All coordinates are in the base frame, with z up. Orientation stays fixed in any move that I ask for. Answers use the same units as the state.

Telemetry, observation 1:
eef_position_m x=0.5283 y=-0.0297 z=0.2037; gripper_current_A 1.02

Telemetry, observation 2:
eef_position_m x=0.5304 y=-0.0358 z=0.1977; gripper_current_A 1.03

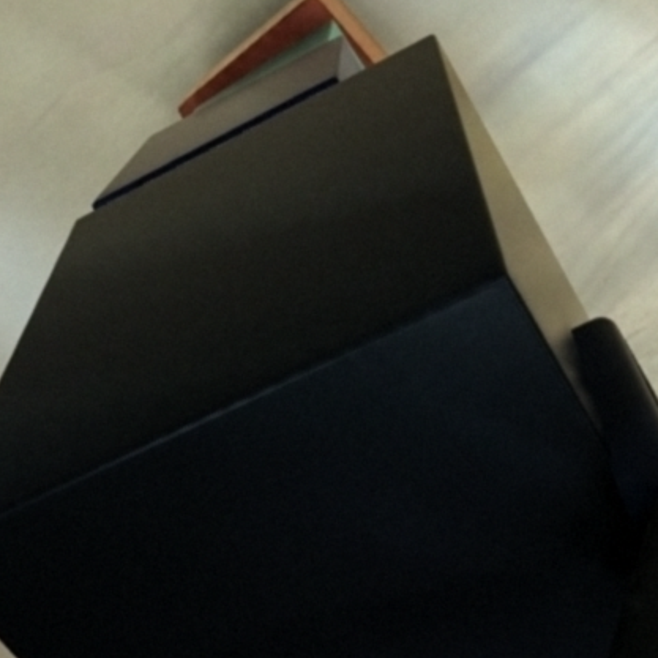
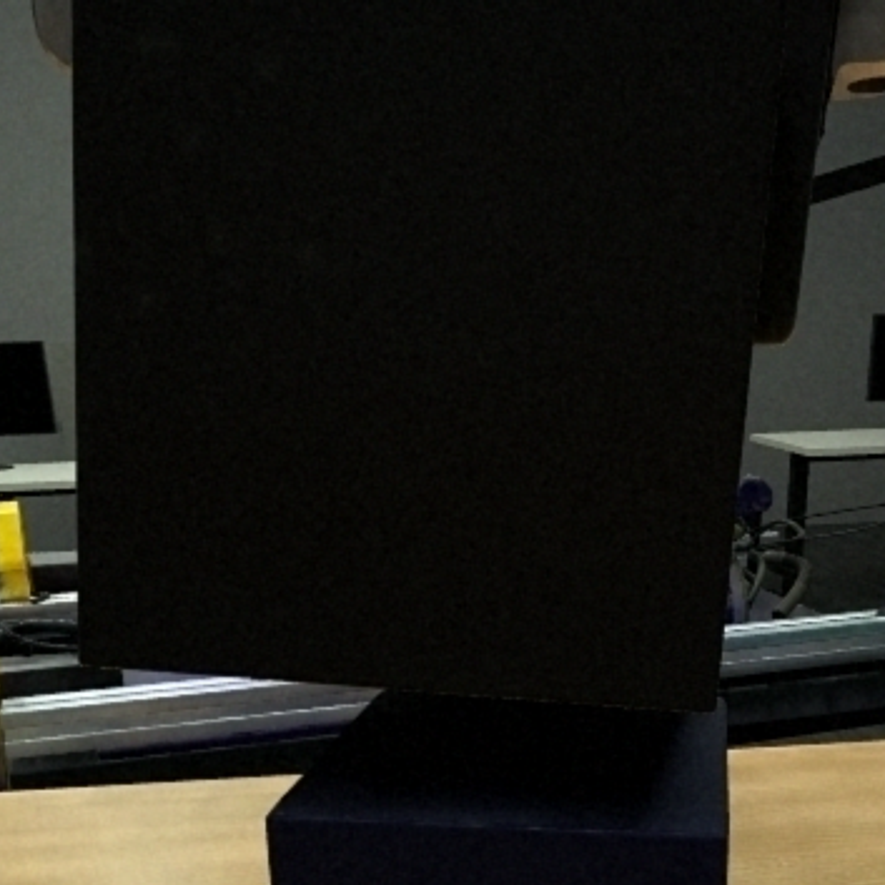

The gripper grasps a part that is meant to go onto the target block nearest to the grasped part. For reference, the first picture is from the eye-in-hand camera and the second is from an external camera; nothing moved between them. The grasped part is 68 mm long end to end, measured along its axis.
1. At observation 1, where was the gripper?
x=0.5283 y=-0.0297 z=0.2037
